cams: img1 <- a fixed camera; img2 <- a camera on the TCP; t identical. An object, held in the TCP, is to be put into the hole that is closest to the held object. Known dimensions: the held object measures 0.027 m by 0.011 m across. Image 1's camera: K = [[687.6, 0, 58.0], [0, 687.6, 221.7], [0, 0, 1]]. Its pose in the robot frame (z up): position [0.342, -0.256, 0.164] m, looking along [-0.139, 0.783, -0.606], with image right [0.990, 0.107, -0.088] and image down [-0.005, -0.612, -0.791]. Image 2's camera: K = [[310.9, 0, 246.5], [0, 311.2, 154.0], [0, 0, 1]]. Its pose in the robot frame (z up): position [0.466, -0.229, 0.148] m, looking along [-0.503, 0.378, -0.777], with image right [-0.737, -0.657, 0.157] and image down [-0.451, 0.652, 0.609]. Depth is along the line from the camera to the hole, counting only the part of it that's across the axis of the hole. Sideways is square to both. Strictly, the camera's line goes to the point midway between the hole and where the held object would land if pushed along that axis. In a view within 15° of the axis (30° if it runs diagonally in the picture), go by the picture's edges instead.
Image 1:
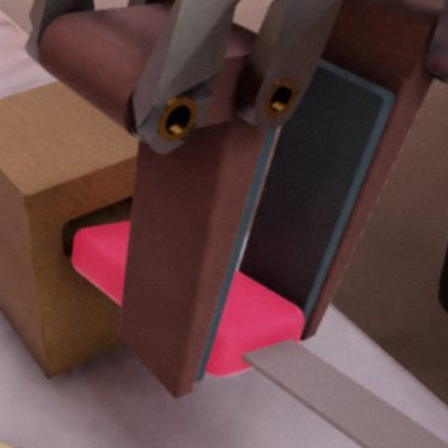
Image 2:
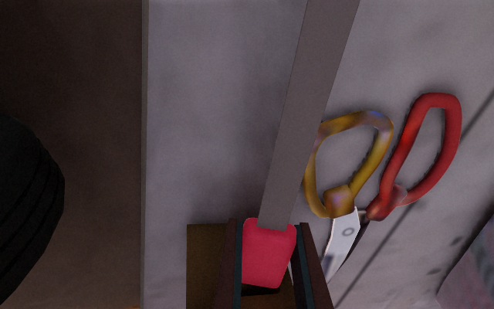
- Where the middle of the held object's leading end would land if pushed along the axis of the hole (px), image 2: (257, 279)
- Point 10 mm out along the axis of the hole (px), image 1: (129, 243)
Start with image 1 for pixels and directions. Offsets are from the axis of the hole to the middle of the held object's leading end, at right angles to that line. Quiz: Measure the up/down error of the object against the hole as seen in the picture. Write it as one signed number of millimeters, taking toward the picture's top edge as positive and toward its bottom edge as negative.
-3.0 mm
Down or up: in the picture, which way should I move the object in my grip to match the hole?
up
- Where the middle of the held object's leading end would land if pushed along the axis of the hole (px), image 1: (105, 236)
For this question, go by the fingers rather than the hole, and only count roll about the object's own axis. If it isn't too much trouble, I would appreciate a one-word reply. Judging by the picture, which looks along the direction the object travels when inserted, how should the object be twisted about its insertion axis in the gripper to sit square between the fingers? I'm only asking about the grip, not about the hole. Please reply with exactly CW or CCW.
CCW
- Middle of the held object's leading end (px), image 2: (257, 278)
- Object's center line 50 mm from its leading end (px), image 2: (268, 236)
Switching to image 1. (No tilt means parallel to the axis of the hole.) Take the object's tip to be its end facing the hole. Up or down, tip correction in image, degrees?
Up 7°
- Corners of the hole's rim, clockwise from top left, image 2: (232, 277), (276, 274), (281, 293), (234, 297)
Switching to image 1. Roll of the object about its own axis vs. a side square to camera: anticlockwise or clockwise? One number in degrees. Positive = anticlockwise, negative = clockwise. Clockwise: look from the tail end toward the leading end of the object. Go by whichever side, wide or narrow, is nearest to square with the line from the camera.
35
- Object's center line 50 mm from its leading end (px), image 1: (239, 329)
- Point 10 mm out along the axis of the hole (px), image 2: (258, 276)
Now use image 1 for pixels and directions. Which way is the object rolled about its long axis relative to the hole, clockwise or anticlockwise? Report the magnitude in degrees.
Clockwise, 15°
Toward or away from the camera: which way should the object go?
Toward the camera
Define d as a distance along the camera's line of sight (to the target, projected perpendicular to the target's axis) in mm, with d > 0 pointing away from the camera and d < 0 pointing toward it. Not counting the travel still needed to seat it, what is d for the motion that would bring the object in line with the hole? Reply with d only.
-2.3
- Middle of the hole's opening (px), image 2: (256, 285)
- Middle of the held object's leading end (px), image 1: (107, 238)
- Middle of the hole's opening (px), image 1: (108, 224)
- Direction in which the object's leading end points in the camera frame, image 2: [-0.08, 0.70, 0.71]
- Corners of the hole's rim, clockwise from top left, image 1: (60, 223), (152, 187), (152, 224), (64, 260)
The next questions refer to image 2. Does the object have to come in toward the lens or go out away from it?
in
